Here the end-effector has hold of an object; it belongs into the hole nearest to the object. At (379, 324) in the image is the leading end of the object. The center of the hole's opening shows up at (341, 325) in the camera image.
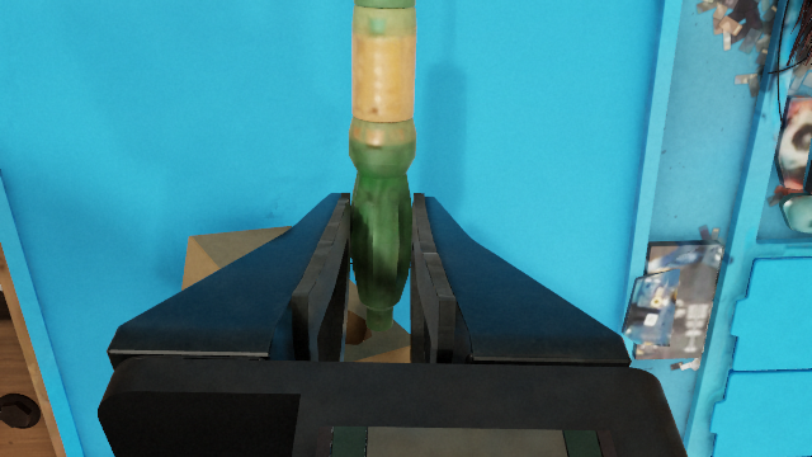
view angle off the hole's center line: 57 deg
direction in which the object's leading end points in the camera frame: [-0.03, 0.92, 0.40]
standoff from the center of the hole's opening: 0.0119 m
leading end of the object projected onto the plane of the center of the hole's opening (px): (368, 362)

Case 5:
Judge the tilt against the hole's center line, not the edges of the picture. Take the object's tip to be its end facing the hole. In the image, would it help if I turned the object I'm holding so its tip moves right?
No

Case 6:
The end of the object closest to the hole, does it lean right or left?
It leans right.

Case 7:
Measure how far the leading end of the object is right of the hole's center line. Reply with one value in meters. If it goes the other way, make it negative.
0.0096

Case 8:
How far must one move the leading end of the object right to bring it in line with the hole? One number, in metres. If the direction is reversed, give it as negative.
-0.0096

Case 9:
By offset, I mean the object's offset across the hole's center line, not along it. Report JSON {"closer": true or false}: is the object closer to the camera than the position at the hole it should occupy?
{"closer": true}

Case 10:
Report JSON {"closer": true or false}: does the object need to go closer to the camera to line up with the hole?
{"closer": false}
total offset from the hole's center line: 0.0165 m
